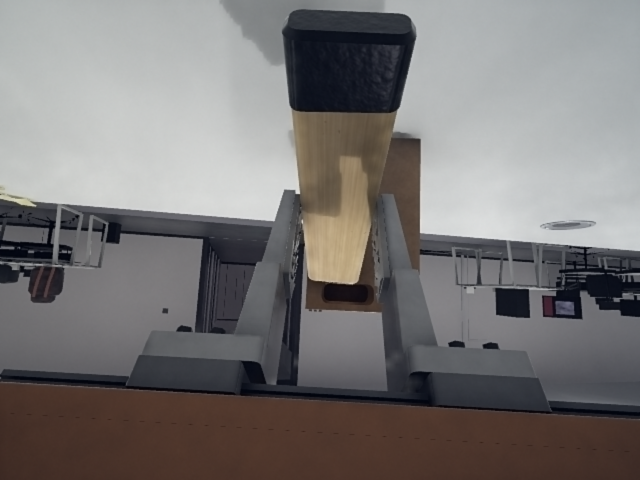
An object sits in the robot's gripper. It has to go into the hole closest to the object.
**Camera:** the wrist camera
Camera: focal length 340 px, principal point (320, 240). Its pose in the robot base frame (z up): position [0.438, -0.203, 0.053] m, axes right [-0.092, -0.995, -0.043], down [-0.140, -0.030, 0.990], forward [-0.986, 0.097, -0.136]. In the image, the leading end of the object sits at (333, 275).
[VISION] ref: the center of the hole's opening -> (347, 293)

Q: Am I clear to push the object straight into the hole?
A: Not yet. Swing the object's back end 21.4° down in the image, pivoting on its leading end. Roll it 2.1° counterclockwise, as seen from its back end. Shift the object 8.2 mm right and 10.7 mm down in the image. Then slide it straight in.
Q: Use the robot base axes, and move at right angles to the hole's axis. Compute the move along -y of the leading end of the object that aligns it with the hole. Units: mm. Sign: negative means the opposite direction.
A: +8.7
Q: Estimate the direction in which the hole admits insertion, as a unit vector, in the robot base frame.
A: [-1.00, 0.05, 0.00]
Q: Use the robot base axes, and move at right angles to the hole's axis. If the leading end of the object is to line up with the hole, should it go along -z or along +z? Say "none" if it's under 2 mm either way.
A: +z
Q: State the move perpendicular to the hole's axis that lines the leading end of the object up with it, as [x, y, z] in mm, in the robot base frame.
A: [-0.4, -8.7, 10.4]
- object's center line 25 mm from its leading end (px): (334, 255)
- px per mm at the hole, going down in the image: 1.7
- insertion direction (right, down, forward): [0.04, 0.14, 0.99]
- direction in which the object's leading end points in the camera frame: [0.01, 0.49, 0.87]
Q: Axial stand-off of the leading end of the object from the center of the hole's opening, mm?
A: Can't tell exactly when looking along the axis: about 0 to 13 mm. A side view would settle it.
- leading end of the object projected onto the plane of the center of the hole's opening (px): (333, 275)
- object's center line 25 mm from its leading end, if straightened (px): (333, 273)
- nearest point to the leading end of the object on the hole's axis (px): (348, 294)
